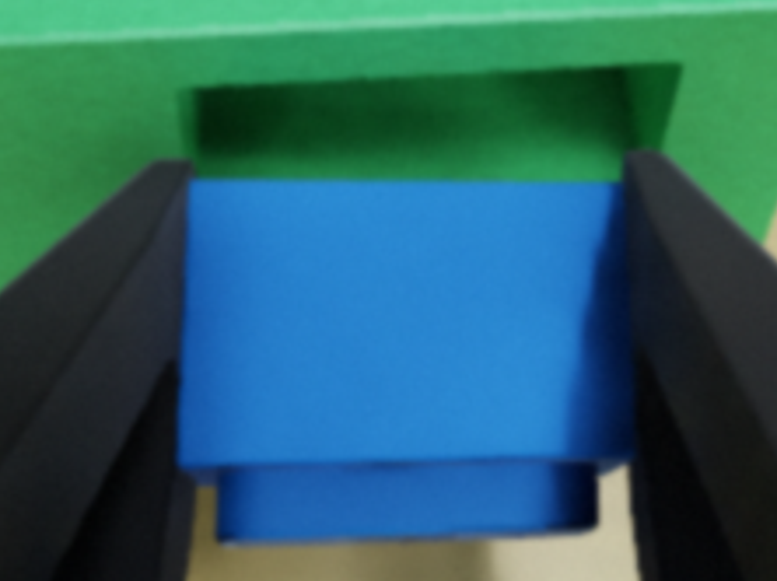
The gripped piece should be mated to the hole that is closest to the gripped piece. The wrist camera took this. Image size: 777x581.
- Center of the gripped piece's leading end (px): (408,206)
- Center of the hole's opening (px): (431,152)
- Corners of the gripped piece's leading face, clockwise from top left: (185,179), (636,181), (598,229), (194,229)
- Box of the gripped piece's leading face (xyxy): [185, 179, 636, 229]
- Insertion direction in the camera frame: [-0.15, -0.80, 0.58]
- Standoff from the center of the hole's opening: 4.5 mm
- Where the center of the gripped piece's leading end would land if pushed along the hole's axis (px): (403,155)
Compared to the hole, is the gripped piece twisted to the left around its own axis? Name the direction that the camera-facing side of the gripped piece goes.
No
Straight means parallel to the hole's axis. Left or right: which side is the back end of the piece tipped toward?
Left
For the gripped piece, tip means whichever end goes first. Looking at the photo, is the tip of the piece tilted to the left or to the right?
To the right.
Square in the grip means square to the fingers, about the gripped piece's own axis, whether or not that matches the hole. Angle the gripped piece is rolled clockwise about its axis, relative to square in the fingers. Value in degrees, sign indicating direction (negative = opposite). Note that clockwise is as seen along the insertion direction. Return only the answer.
6
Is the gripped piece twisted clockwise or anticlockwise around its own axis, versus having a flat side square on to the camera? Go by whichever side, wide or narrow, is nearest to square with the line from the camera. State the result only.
Clockwise
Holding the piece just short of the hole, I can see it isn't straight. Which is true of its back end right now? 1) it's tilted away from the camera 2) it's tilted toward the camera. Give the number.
1
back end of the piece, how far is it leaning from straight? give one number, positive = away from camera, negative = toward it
+17°
